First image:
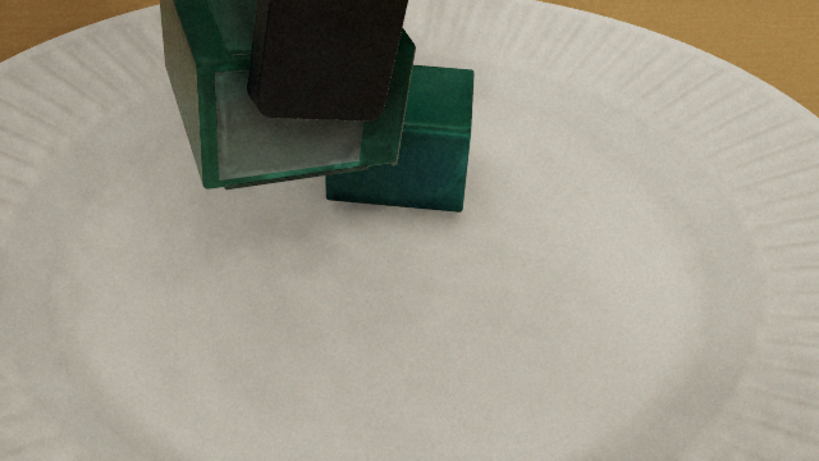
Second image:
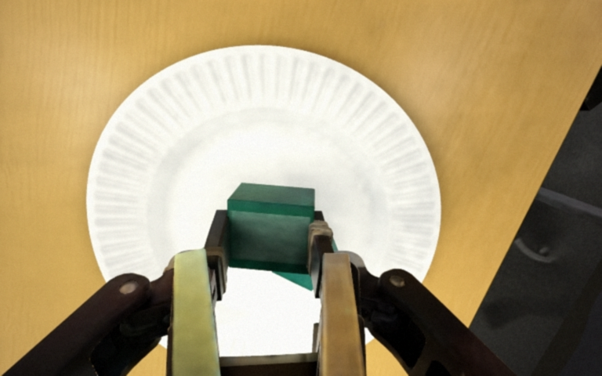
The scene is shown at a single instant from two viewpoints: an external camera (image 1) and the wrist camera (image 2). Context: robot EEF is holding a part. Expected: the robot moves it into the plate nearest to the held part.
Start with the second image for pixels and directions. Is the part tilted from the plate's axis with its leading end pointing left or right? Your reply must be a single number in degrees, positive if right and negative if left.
6.3
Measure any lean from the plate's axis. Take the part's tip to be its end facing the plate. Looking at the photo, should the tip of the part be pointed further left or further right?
It should be pointed further left.
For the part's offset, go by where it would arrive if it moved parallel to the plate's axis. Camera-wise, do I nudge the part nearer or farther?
farther
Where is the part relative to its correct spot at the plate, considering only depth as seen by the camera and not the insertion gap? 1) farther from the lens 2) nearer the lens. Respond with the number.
2
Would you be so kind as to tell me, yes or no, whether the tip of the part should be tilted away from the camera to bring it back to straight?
Yes
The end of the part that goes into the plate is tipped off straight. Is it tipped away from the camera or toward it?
toward
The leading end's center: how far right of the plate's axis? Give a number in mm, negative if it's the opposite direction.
6
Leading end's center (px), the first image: (277, 117)
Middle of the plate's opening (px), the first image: (388, 210)
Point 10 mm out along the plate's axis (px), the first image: (389, 173)
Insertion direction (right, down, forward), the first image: [-0.04, 0.78, 0.62]
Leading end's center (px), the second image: (276, 215)
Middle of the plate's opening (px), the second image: (265, 232)
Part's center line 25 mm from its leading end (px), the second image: (270, 237)
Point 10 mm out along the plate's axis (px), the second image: (264, 239)
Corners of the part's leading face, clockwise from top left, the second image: (241, 181), (315, 187), (310, 247), (241, 241)
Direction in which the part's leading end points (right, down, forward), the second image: [0.05, -0.32, 0.94]
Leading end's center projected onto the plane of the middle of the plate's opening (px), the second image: (277, 201)
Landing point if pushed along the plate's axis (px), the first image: (284, 211)
